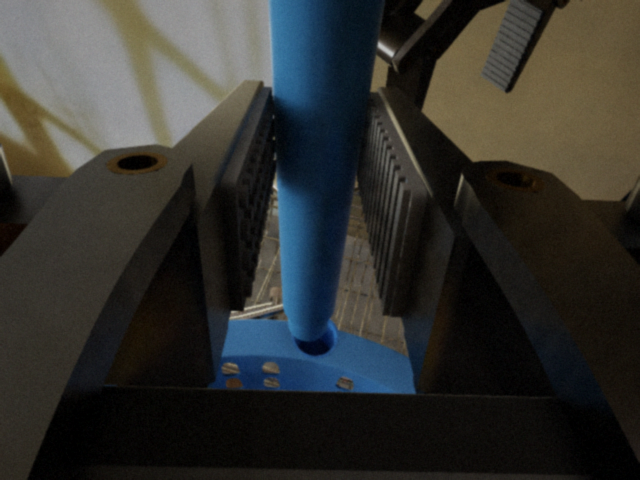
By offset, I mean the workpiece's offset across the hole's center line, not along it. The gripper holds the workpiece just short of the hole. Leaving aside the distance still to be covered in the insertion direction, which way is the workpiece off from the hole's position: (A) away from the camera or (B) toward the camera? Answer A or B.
B
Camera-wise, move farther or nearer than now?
Farther
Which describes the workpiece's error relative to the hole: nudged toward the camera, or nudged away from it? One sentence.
It's nudged toward the camera.
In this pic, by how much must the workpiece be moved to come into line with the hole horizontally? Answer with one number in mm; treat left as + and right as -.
-3.9 mm
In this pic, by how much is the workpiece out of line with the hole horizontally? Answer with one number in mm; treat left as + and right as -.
+3.9 mm
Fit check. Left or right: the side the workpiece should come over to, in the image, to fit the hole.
Right
